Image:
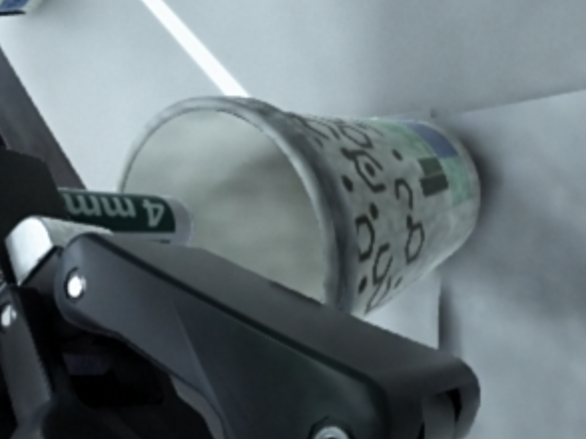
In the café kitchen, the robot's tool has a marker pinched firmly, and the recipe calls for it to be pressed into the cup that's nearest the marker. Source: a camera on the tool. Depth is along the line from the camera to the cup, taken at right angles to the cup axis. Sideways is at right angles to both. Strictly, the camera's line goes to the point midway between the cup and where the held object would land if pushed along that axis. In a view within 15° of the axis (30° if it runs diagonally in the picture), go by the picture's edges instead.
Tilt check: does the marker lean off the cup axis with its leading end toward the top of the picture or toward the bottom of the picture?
Down

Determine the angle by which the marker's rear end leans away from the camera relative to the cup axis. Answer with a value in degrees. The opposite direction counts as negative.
-10.7

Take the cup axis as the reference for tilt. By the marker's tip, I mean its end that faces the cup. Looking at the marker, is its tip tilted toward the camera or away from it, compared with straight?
away

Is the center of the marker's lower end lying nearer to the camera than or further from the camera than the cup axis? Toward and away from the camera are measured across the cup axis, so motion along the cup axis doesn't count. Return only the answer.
Further

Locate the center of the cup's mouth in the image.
[204, 251]

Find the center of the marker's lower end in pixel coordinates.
[173, 227]

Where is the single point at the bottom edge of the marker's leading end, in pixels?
[177, 254]

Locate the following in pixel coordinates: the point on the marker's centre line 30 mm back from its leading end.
[98, 225]

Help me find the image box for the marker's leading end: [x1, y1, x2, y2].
[152, 199, 195, 254]

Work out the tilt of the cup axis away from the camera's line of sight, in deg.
46.9°

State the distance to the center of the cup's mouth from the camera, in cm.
20.8 cm

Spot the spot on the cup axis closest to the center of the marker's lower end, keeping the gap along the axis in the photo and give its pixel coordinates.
[185, 256]

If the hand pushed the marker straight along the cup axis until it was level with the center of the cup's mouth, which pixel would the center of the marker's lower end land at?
[193, 223]

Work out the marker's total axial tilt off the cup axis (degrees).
12.8°
